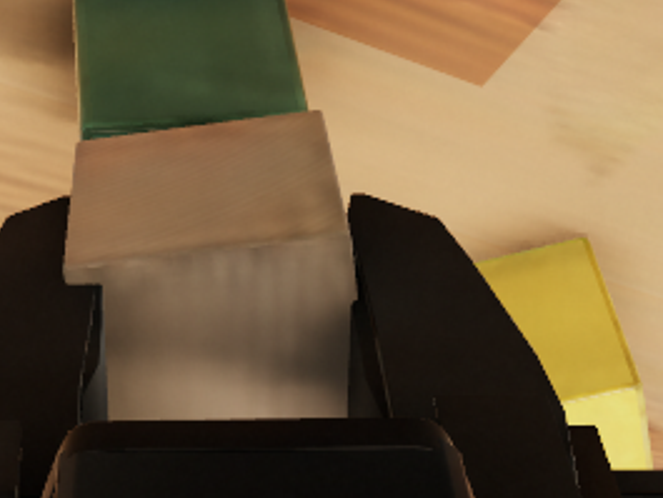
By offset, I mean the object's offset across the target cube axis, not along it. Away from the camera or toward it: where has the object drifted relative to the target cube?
Toward it

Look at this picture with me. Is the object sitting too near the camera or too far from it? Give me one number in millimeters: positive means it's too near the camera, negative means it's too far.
+5 mm

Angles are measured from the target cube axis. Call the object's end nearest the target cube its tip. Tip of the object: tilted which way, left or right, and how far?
2.0° to the right

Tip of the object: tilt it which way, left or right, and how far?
2.0° to the left

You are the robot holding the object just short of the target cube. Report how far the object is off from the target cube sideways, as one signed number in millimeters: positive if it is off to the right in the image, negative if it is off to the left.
+2 mm

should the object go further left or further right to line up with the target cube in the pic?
further left

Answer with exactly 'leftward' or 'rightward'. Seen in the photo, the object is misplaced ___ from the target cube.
rightward

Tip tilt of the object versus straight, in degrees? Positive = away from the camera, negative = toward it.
+19.5°

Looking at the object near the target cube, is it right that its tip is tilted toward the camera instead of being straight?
No

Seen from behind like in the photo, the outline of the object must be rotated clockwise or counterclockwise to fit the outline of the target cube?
clockwise

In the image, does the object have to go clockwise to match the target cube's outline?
Yes.

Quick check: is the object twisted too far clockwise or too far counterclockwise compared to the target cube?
counterclockwise
